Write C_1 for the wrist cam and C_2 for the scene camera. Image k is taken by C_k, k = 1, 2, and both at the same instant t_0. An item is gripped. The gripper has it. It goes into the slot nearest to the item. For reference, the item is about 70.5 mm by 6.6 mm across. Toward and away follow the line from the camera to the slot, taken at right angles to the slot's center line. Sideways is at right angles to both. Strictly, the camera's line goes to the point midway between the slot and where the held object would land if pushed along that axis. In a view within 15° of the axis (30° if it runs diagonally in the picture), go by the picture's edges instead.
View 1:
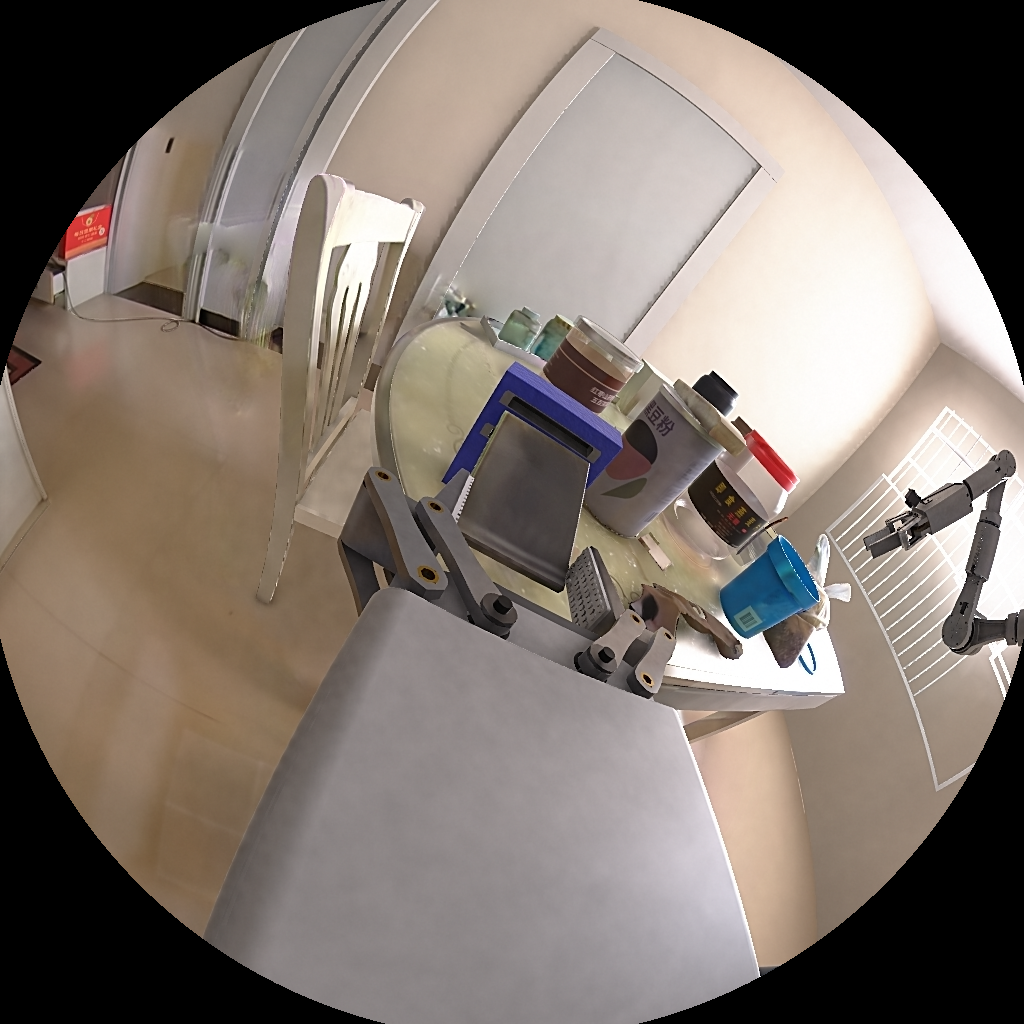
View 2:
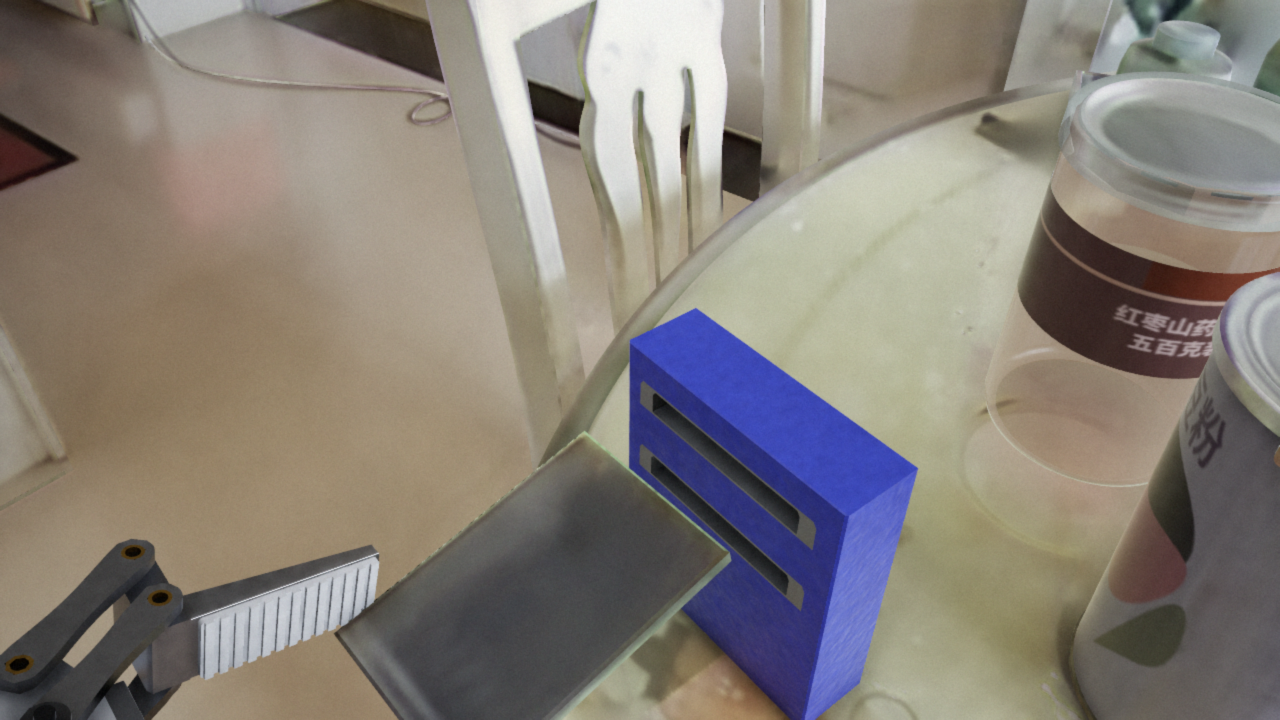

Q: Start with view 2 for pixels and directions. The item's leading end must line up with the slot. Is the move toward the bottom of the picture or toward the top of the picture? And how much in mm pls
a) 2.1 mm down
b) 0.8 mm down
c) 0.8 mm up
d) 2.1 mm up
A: a

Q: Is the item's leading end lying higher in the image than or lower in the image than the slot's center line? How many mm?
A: 2.1 mm higher
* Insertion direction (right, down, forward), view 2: [0.78, -0.39, 0.48]

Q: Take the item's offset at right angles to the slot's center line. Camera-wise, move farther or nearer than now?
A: Farther
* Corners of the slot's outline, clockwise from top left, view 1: (514, 395), (594, 448), (586, 457), (507, 405)
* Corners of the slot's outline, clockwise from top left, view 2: (653, 390), (800, 513), (796, 534), (652, 411)
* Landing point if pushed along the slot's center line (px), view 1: (551, 424)
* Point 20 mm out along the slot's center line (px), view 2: (676, 485)
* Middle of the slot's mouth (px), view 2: (720, 458)
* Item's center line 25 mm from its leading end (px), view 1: (539, 461)
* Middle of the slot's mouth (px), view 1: (551, 426)
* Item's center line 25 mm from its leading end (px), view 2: (596, 540)
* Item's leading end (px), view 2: (653, 491)

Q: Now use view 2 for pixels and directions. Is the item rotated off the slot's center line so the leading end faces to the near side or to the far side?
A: Near side

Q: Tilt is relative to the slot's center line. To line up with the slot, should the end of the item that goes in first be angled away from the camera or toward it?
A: away

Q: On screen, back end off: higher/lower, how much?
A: Lower, 10°

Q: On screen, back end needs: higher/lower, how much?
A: Higher, 10°
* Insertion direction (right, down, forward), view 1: [0.21, -0.57, 0.79]
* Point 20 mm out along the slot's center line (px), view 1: (548, 437)
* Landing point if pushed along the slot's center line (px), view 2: (719, 452)
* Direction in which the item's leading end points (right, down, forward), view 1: [0.27, -0.73, 0.63]
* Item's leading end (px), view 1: (547, 439)
